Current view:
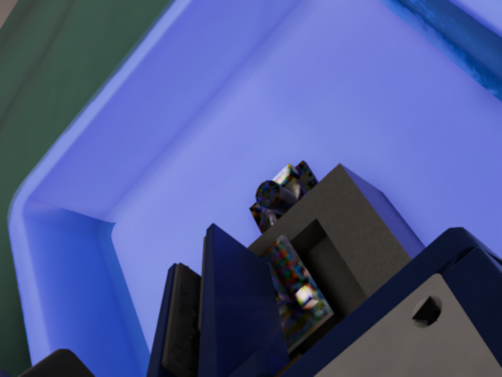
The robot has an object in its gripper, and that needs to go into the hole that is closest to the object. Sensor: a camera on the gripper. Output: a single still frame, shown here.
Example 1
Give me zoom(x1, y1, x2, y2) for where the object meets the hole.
zoom(160, 77, 460, 377)
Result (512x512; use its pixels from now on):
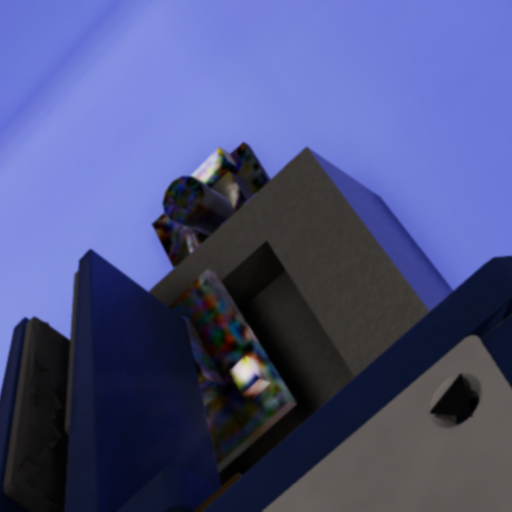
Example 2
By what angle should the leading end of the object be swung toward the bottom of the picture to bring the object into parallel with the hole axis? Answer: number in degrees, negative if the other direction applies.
-1
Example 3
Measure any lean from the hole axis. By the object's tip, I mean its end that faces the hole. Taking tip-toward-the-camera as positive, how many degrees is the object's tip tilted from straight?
2 degrees
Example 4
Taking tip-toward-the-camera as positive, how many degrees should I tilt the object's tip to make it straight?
-2 degrees
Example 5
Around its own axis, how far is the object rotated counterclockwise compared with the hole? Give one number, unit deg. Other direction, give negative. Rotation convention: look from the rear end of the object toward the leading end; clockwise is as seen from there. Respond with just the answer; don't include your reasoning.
2
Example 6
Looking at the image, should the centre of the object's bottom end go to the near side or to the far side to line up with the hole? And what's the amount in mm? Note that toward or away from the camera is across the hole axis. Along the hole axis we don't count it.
Near side, 9.9 mm
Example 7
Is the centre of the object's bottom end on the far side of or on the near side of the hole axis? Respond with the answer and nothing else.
Far side
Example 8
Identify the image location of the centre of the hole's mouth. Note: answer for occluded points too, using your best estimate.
(241, 368)
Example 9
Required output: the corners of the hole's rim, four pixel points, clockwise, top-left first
(141, 352), (266, 240), (362, 388), (215, 504)
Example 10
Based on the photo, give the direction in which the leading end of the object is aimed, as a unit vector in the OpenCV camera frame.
[0.63, 0.33, 0.70]
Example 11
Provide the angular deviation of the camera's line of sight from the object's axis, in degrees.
39°
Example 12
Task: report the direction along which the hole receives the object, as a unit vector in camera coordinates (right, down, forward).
[0.61, 0.30, 0.73]
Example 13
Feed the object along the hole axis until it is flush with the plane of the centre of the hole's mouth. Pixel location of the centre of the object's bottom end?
(197, 390)
